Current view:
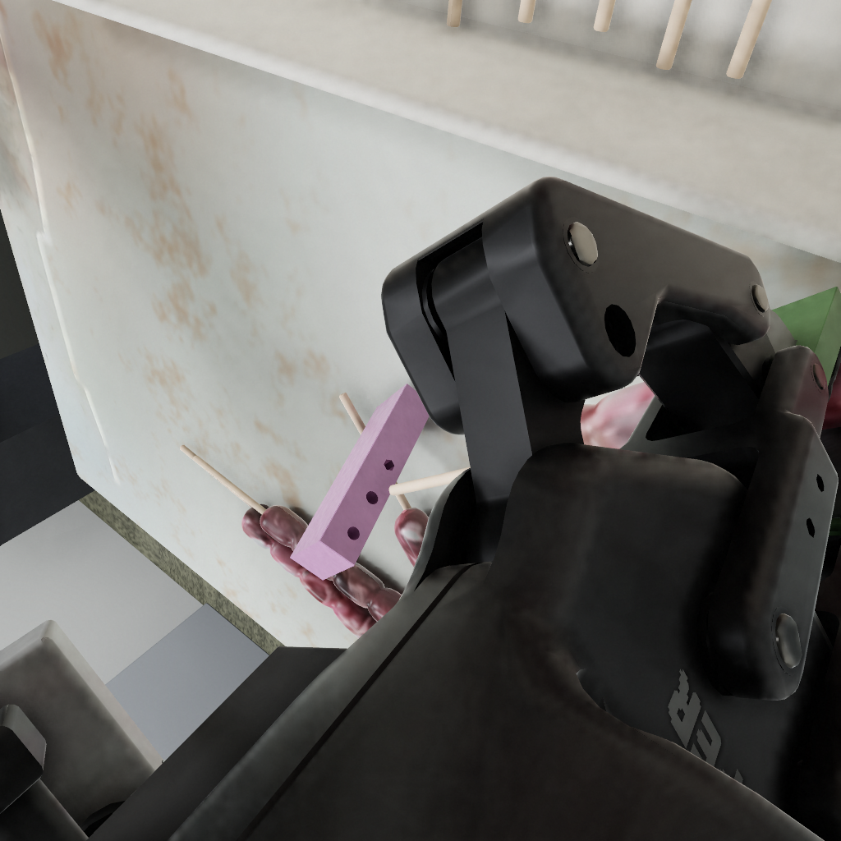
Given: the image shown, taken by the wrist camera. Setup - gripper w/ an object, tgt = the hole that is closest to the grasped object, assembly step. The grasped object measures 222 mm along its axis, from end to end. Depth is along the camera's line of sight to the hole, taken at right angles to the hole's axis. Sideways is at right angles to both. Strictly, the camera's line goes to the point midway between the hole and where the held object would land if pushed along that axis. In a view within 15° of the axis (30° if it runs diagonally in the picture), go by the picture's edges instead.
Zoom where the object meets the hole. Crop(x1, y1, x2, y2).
crop(350, 450, 450, 550)
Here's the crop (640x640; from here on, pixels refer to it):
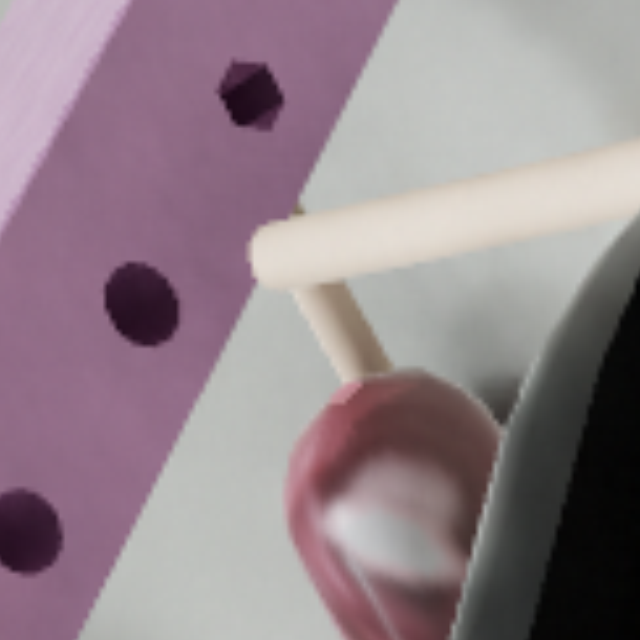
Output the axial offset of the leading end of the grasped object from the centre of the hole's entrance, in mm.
15.1
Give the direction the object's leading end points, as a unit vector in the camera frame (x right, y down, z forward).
[-0.65, 0.23, 0.73]
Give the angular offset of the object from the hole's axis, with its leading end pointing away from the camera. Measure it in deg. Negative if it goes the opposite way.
-2
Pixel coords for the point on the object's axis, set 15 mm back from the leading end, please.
[429, 218]
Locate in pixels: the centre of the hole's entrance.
[142, 304]
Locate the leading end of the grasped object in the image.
[270, 258]
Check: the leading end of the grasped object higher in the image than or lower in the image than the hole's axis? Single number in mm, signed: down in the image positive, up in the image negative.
1.6
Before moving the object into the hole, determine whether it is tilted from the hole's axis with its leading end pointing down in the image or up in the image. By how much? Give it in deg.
10° up
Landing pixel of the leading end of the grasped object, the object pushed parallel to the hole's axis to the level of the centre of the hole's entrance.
[148, 330]
